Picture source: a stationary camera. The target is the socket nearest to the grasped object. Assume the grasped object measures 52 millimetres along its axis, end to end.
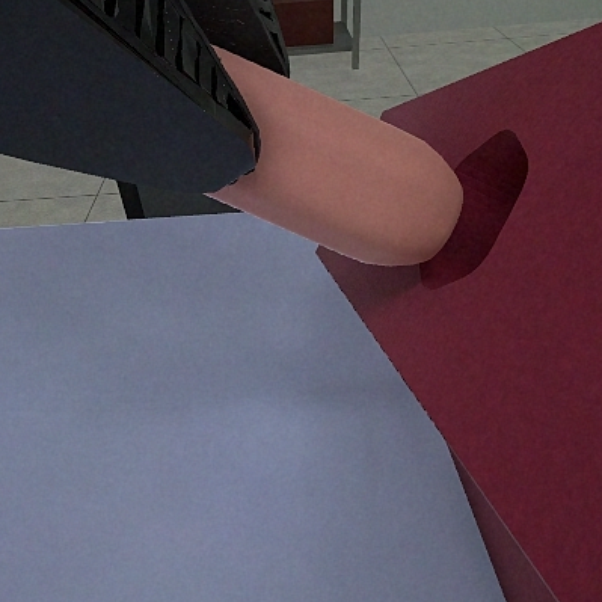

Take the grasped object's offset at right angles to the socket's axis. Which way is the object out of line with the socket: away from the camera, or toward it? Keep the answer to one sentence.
It is out of line away from the camera.
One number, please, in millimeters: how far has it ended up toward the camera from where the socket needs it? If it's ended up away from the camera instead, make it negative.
-1.9 mm
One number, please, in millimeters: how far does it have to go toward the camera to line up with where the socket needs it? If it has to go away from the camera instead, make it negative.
+1.9 mm
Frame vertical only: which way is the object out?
Toward the bottom
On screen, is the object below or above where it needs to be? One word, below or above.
below
